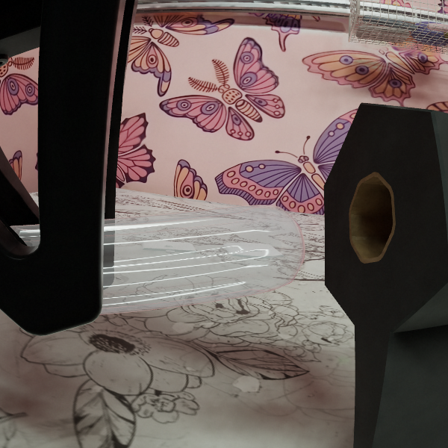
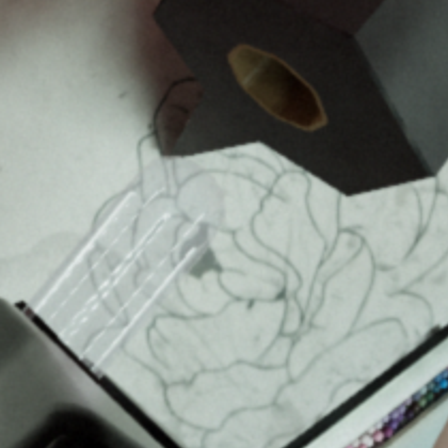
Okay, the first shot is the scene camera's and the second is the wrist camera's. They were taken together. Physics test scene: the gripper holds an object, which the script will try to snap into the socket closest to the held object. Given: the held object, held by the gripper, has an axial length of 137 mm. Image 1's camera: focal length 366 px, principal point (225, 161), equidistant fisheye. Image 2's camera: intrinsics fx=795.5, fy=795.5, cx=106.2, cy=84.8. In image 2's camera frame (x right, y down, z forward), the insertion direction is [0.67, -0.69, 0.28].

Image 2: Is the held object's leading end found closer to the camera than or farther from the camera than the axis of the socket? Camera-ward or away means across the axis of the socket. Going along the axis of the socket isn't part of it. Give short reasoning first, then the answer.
Image 2: leading end at (205, 170), socket at (275, 88)
Image 1: leading end at (298, 242), socket at (369, 218)
Let g be the gap along the axis, d the offset away from image 2's camera, and s the offset to the right in image 2
s ≈ 0.1 mm
In image 2 it looks 19.5 mm out along the axis: 0.91 g + 0.41 d = 19.5
In image 1 it looks 5.9 mm across the axis (down is positive): 0.95 d - 0.32 s = 5.9
Solving: g = 18.6 mm, d = 6.2 mm
=> farther
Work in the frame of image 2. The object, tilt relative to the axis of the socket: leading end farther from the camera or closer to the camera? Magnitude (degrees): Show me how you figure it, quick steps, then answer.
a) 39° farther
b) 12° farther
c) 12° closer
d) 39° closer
If it were straight, the object would be seen about 74° from end-on
It's seen about 86° from end-on
Its back end leans 86 - 74 = 12° farther from the camera, so its leading end points closer to the camera
=> c
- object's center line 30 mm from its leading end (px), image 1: (155, 262)
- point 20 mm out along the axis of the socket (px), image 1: (290, 213)
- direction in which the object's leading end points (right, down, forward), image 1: [0.97, -0.08, 0.24]
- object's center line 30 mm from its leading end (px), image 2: (97, 298)
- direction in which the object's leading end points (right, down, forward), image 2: [0.65, -0.75, 0.08]
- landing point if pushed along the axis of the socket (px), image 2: (267, 99)
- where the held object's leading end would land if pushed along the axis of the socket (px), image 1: (372, 244)
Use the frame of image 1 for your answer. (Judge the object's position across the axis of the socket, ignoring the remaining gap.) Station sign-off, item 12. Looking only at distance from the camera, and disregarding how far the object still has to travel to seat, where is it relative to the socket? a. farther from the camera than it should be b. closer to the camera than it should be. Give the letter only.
b
